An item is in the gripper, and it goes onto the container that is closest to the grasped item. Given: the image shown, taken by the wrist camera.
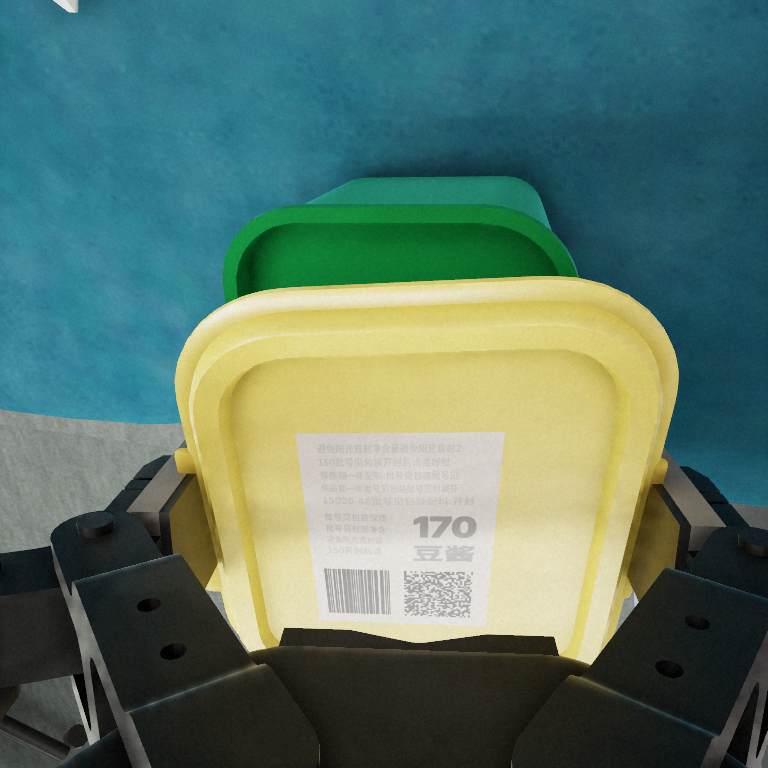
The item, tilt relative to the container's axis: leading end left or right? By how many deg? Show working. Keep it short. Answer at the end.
Leading end at (417, 516)
10 mm back along its center line: (416, 562)
If it were straight, that would be at (405, 557)
The difference has a component of 11.7 px right
At about 6.09 px/mm, that's 11.7 / 6.09 = 1.9 mm
Its rear end leans asin(1.9 / 10) = 11° that way, so its leading end points left
Answer: 11° left
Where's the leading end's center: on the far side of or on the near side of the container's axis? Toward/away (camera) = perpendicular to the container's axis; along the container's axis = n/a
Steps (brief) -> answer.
Leading end at (417, 516), container at (394, 413)
Gap along the axis ≈ 34.4 mm
Pushed straight on, it lands at (447, 407)
Its miss has a component of 22.3 px to the near side
Scale that way ≈ 3.75 px/mm
Offset = 22.3 / 3.75 = 5.9 mm
Answer: Near side
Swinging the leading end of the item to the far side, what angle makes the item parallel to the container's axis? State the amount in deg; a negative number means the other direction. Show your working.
Leading end at (417, 516)
10 mm back along its center line: (416, 562)
If it were straight, that would be at (405, 557)
The difference has a component of 1.9 px to the far side
At about 4.24 px/mm, that's 1.9 / 4.24 = 0.4 mm
Its rear end leans asin(0.4 / 10) = 2° that way, so its leading end points to the near side
Answer: 2
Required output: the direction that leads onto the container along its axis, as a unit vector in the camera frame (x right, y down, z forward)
[0.23, -0.53, 0.82]
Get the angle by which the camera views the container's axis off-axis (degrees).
37
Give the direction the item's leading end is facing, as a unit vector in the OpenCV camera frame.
[0.05, -0.61, 0.79]
